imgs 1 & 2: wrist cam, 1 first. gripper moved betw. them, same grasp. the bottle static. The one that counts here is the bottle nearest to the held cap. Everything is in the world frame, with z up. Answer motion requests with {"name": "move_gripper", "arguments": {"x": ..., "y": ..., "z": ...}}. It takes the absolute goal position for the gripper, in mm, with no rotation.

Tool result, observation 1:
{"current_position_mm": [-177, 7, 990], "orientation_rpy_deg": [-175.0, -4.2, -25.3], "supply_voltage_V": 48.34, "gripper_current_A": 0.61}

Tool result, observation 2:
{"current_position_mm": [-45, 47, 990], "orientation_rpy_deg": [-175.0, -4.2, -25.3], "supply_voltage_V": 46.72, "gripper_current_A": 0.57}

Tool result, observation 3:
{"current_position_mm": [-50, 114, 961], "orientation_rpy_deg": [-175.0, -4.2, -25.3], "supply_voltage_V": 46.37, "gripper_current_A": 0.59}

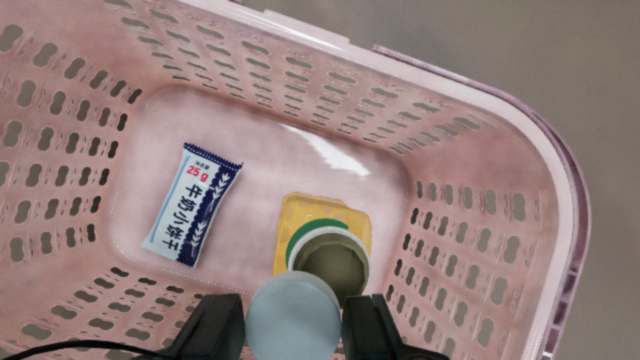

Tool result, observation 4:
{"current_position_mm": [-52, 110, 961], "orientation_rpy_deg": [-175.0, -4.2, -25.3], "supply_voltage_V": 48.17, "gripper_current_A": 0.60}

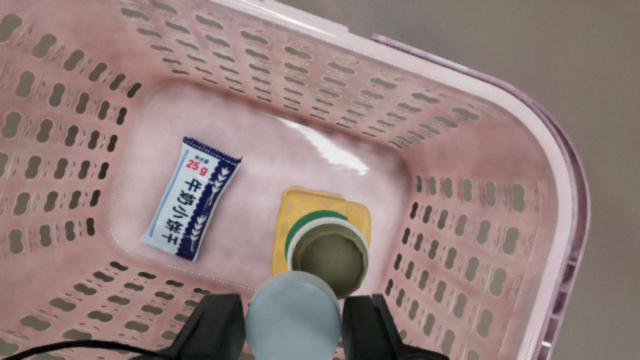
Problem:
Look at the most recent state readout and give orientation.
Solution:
[-175.0, -4.2, -25.3]

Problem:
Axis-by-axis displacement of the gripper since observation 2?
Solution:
[-7, 63, -29]

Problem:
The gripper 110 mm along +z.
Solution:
{"name": "move_gripper", "arguments": {"x": -52, "y": 110, "z": 1071}}
